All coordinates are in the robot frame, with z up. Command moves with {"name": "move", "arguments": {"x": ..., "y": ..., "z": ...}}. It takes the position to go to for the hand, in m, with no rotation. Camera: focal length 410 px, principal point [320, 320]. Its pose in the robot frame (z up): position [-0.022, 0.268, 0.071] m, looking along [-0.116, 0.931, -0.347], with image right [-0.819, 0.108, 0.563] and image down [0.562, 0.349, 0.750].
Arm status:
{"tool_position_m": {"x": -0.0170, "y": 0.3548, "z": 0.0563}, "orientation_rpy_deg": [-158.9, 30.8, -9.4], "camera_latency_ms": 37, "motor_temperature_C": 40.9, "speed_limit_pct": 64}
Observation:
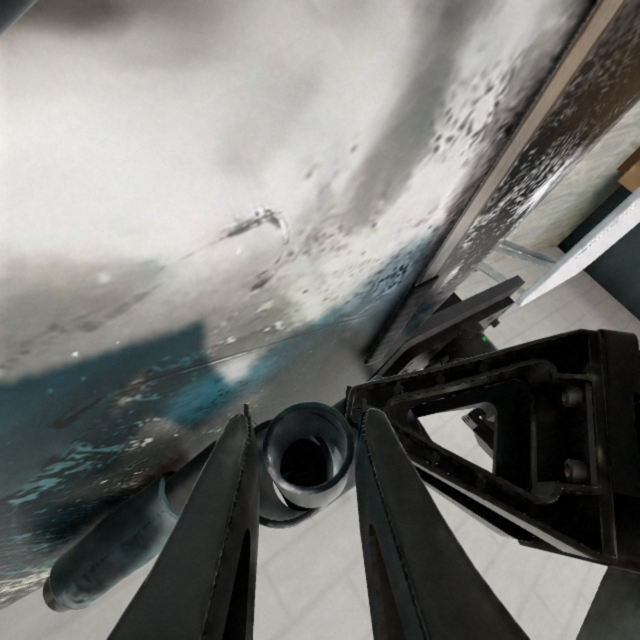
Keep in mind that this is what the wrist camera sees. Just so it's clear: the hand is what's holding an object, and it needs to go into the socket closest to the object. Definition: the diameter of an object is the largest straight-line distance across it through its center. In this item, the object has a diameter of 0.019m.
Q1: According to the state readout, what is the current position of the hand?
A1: {"x": -0.0170, "y": 0.3548, "z": 0.0563}
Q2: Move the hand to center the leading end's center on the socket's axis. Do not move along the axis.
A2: {"name": "move", "arguments": {"x": -0.0098, "y": 0.3545, "z": 0.0519}}
